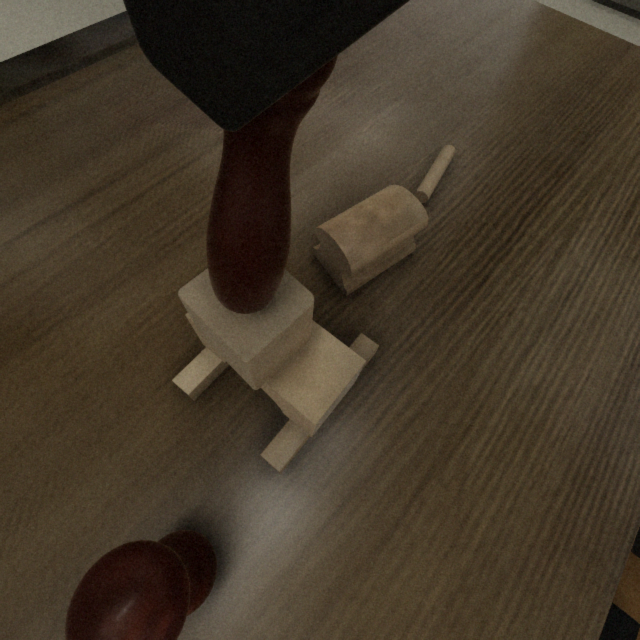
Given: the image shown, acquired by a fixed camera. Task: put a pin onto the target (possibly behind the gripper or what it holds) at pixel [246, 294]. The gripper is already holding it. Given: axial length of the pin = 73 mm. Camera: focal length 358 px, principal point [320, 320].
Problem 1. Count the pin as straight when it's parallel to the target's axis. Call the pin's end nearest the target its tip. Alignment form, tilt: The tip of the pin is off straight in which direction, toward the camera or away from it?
The tip is off straight by 3° away from the camera.
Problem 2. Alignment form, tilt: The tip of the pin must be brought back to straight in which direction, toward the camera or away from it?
The tip must be brought back 3° toward the camera.
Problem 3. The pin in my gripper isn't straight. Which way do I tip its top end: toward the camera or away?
Away from the camera.
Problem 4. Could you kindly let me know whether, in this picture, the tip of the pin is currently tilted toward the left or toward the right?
The tip is tilted toward the left.
